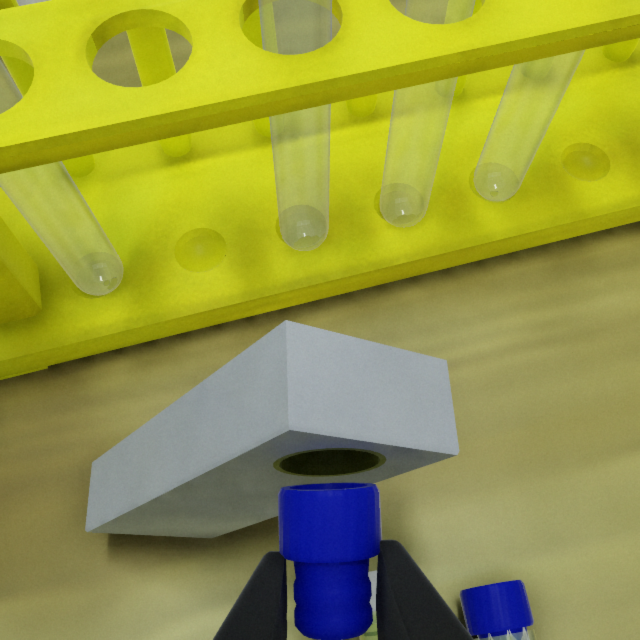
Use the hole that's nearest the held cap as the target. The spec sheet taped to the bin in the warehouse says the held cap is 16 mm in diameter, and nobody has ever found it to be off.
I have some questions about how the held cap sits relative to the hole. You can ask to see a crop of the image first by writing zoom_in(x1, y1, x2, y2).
zoom_in(230, 320, 550, 640)
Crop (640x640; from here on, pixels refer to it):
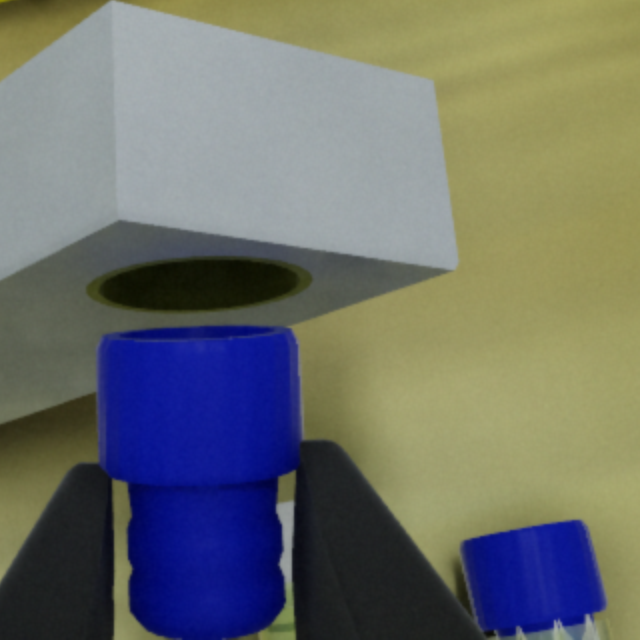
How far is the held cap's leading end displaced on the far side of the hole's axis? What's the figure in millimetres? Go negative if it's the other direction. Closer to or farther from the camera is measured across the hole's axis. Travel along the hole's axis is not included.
-6
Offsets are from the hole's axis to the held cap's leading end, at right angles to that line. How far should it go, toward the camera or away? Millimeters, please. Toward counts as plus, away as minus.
-6 mm
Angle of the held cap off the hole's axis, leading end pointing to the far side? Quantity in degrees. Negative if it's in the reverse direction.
-16
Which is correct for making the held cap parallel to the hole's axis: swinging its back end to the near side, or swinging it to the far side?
Near side
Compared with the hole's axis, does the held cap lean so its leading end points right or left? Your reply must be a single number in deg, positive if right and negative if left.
1
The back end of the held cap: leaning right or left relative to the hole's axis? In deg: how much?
Left, 1°
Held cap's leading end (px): [196, 332]
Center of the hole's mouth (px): [199, 286]
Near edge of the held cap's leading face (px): [196, 341]
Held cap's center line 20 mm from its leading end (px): [207, 601]
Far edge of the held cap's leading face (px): [197, 325]
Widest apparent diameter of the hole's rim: 202 px
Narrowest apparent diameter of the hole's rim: 50 px
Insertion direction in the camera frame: [-0.05, -0.90, 0.44]
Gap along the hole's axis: 5 mm
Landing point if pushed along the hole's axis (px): [193, 269]
